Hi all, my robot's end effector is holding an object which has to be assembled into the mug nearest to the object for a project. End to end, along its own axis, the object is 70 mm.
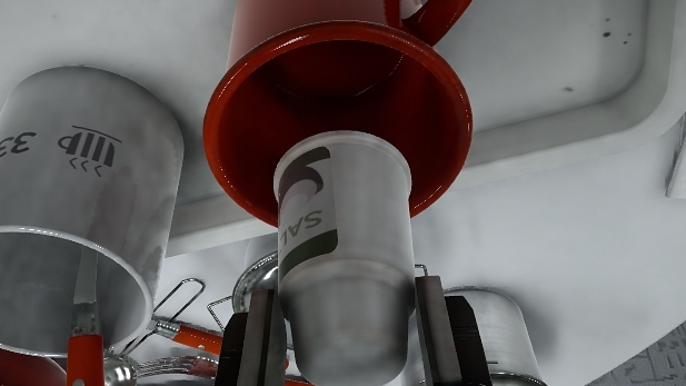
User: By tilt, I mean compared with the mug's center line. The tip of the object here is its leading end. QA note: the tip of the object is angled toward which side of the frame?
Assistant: Right
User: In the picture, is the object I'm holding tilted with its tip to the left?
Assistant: No
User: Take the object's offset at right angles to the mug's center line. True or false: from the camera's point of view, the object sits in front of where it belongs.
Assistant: False
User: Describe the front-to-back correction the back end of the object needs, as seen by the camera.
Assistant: Leaning toward the camera
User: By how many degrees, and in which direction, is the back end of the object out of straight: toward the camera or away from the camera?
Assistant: 2°, away from the camera
